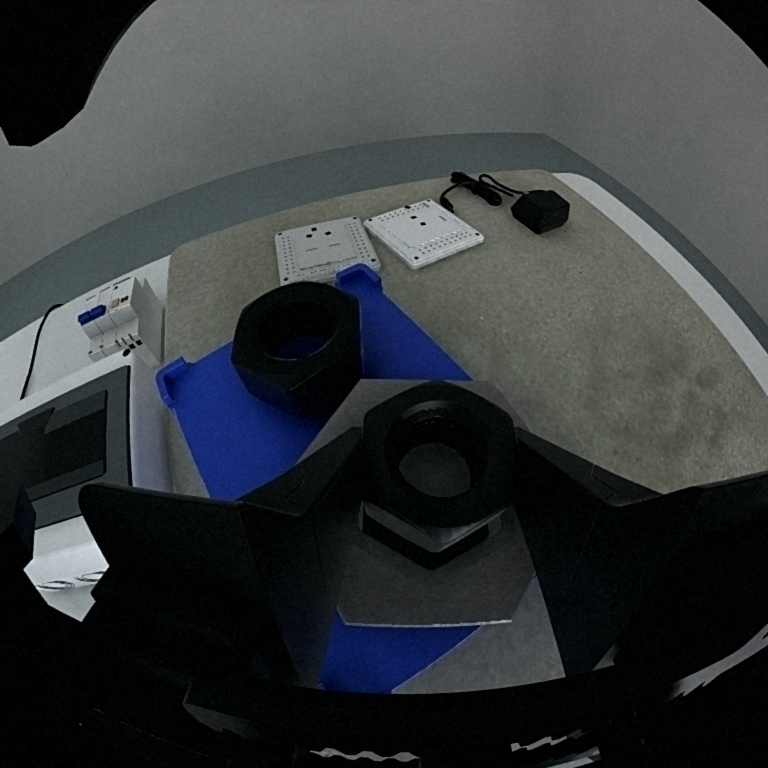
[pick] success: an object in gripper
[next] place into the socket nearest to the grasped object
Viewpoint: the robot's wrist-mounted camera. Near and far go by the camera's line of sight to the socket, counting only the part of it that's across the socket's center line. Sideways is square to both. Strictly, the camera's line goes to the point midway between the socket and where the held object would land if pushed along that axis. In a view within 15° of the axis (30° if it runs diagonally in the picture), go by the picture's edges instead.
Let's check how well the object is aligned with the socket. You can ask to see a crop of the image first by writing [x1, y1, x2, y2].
[270, 340, 610, 680]
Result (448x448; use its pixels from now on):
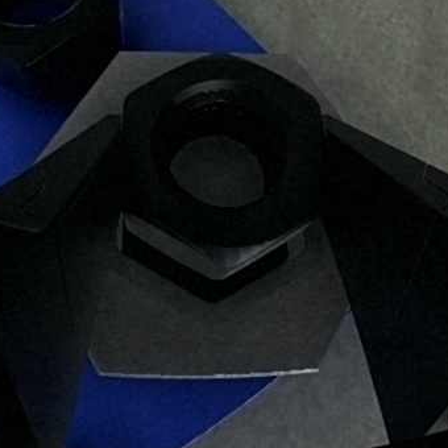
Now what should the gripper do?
Move the object 3.4 mm towards the camera. Then slide it straight in.
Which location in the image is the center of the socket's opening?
(211, 199)
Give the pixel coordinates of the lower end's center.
(214, 185)
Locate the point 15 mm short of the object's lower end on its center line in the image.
(221, 166)
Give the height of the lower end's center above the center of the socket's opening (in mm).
0.8
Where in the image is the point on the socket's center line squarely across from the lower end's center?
(211, 198)
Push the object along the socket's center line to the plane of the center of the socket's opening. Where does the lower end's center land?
(213, 186)
